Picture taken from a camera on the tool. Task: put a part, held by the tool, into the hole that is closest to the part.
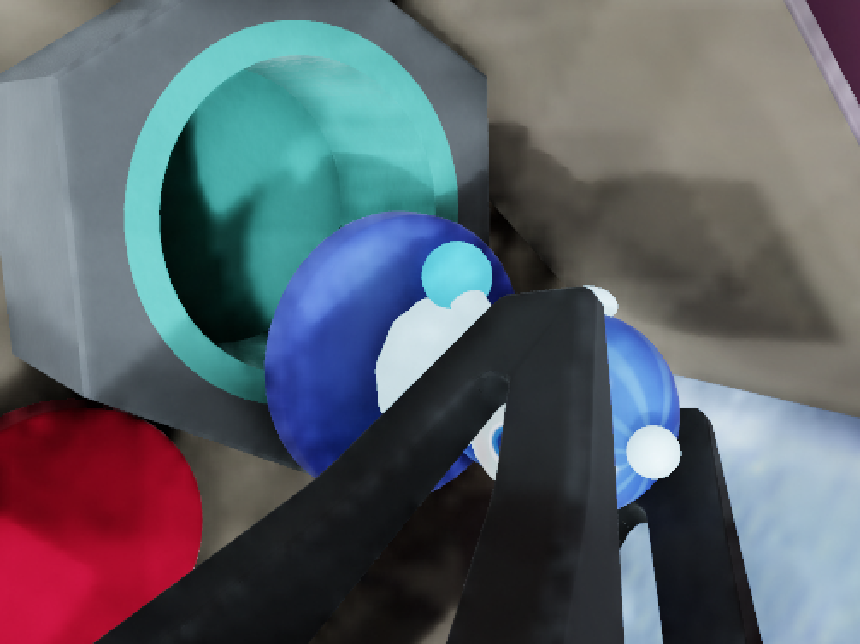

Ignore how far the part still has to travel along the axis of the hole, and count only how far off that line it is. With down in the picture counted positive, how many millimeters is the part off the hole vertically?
17.6 mm
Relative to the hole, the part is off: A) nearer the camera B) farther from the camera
B
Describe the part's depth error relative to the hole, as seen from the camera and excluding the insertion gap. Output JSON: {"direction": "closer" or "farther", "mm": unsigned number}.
{"direction": "farther", "mm": 18.1}
